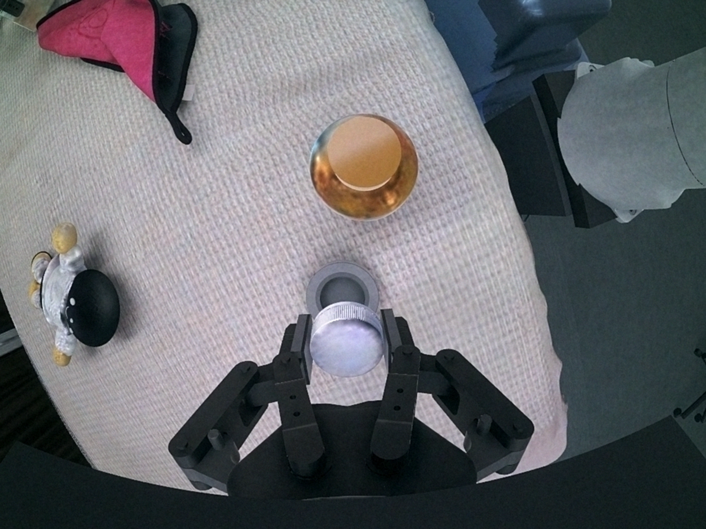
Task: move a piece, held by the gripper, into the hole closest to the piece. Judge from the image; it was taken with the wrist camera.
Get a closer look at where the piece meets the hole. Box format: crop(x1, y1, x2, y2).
crop(270, 190, 460, 380)
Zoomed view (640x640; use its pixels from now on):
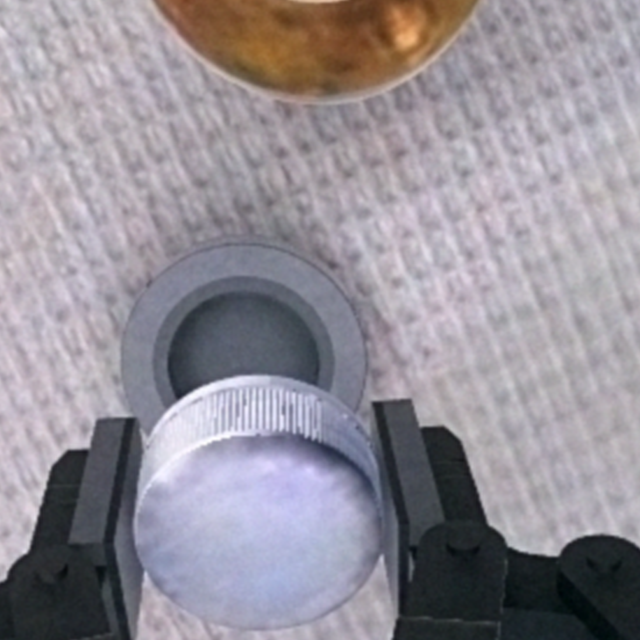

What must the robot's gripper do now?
Tilt the piece's back end 13.0 degrees up in the image, pivoting on its leading end. Shift the piece 6.2 mm left and 12.6 mm down in the image. Then guide it straight in.

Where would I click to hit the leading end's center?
[259, 478]

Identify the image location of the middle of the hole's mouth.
[243, 365]

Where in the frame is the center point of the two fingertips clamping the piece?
[257, 472]

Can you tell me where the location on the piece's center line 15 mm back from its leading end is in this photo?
[259, 530]

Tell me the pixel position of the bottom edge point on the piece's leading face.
[260, 571]

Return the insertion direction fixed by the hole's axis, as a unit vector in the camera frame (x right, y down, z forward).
[0.00, -0.15, 0.99]

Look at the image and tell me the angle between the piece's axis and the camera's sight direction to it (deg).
33.3 degrees

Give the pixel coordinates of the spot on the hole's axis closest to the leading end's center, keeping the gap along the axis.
[223, 546]

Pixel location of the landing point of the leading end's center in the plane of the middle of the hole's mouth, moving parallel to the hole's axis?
[265, 321]

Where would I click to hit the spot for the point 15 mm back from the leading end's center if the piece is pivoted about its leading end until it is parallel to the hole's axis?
[258, 511]
